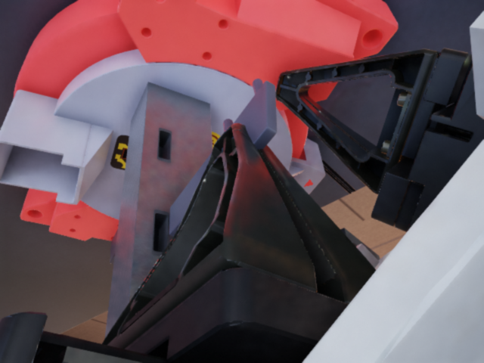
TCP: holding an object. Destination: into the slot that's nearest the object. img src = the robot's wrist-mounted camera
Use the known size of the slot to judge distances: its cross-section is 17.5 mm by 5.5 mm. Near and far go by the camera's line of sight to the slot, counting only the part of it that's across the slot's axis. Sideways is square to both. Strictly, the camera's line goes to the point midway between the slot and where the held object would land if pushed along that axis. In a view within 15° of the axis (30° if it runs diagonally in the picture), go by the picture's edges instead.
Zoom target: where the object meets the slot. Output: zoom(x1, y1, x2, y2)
zoom(130, 180, 230, 280)
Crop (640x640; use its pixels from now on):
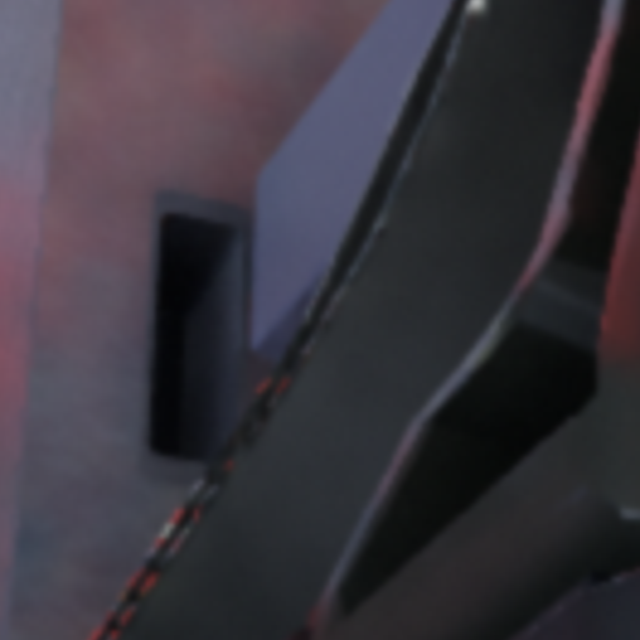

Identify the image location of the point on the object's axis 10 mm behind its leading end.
[358, 174]

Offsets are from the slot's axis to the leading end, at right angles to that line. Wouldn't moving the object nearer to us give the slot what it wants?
Yes

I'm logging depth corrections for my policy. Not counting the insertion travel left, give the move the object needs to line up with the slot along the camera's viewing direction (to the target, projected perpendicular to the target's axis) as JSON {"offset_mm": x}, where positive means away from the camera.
{"offset_mm": -4}

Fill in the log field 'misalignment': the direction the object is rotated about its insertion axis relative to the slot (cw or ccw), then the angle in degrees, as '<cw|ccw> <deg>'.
cw 4.3

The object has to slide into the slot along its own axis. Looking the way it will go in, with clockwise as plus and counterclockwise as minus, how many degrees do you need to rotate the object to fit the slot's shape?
-4.3°

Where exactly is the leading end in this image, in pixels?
[278, 275]

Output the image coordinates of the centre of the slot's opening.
[197, 336]

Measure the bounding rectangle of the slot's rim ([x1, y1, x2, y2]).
[147, 209, 243, 469]

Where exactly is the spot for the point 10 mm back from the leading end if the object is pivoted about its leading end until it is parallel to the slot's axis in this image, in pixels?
[340, 187]

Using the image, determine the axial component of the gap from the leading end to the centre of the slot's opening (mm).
5

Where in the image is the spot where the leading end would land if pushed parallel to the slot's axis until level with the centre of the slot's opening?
[250, 315]

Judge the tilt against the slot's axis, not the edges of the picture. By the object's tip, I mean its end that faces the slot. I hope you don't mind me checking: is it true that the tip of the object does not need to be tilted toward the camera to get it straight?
Yes

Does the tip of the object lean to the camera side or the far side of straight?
It leans to the camera side, by 10.1°.
